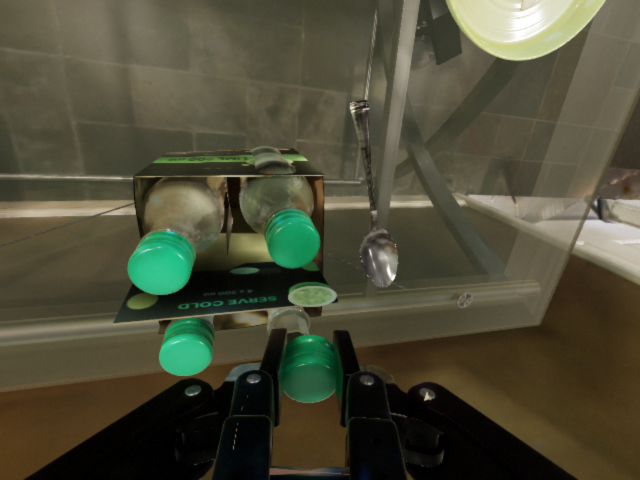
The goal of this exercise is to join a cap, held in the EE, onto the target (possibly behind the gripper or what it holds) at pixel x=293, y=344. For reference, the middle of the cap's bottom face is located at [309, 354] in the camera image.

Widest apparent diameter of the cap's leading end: 53 px
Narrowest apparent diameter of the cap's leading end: 40 px
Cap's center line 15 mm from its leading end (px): [309, 380]
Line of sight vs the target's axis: 43 degrees
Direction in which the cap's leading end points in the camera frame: [-0.03, -0.42, 0.91]
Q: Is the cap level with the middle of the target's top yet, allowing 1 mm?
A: No
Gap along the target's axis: 22.3 mm
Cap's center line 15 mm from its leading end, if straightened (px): [316, 379]
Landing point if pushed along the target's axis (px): [300, 324]
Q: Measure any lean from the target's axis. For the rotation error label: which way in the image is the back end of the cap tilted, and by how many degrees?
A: Left, 12°
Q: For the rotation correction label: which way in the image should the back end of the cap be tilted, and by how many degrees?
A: Right, 12°
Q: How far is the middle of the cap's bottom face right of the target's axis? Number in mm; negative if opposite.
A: +6.7
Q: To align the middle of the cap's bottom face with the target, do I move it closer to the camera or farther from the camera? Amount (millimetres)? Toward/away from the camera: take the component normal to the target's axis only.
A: Farther, 11.8 mm
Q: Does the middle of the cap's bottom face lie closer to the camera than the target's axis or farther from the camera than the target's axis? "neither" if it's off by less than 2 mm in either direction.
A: Closer
